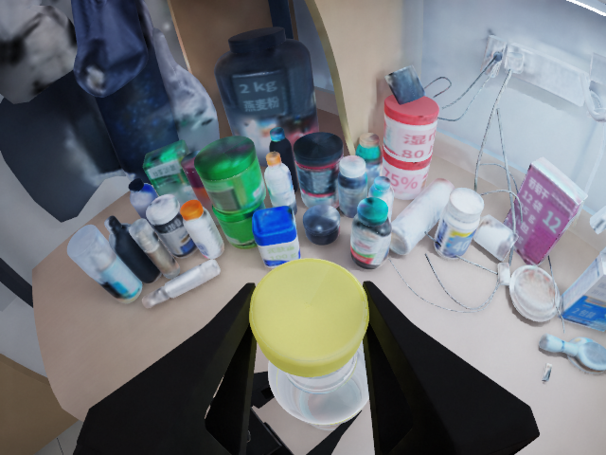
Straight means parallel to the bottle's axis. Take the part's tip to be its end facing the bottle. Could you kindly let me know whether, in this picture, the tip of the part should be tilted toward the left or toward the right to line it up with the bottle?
The tip should be tilted toward the right.
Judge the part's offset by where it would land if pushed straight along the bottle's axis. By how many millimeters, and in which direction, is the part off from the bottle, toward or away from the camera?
2.6 mm toward the camera
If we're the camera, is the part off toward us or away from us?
toward us
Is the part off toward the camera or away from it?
toward
